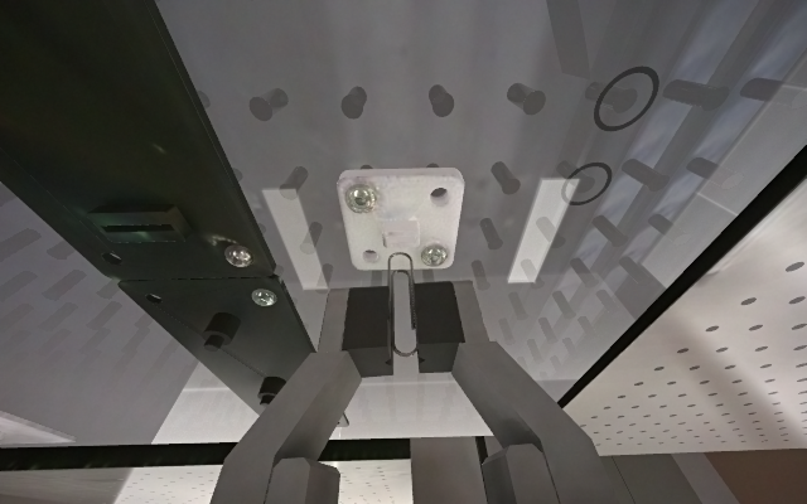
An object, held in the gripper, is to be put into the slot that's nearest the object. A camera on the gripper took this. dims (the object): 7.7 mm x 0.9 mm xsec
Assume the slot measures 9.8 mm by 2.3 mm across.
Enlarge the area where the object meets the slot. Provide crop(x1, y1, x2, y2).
crop(330, 190, 460, 320)
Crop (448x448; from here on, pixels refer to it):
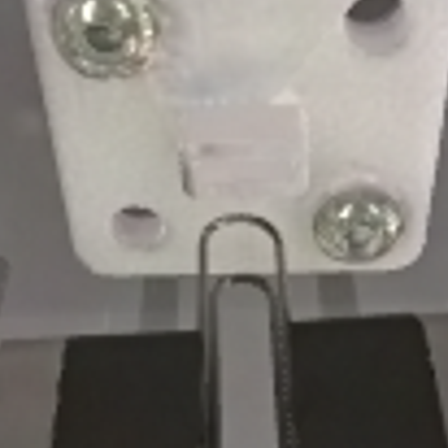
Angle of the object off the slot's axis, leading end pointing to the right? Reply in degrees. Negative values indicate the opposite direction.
-1.1
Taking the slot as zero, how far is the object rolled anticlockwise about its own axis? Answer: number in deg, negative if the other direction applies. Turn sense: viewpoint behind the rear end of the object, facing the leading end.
-4.3
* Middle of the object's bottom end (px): (240, 214)
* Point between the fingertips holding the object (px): (247, 354)
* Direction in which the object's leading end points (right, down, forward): [-0.04, -0.67, 0.74]
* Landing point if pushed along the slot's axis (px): (239, 177)
